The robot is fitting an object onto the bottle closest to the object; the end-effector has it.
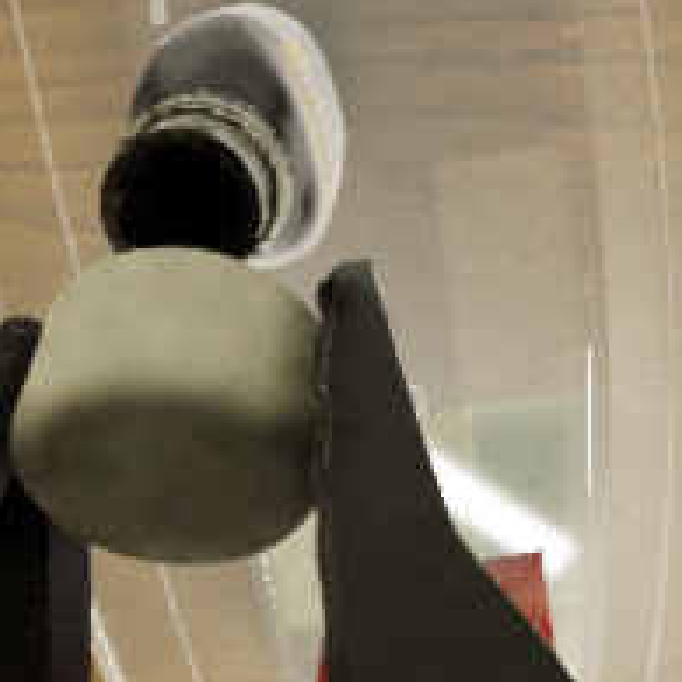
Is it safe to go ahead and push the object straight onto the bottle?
No. Tilt the object's tail end 5° left and 17° up in the image, pivoting on its leading end. Shift the object 10.1 mm left and 4.8 mm up in the image. Then slide it straight on.
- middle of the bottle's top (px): [177, 211]
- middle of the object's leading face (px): [184, 363]
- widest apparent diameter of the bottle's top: 167 px
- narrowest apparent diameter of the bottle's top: 154 px
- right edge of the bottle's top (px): [261, 215]
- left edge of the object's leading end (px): [46, 358]
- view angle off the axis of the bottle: 21°
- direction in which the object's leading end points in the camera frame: [0.09, -0.55, 0.83]
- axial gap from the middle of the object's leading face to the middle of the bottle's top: 38.6 mm
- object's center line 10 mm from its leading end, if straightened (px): [159, 409]
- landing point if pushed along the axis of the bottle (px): [246, 247]
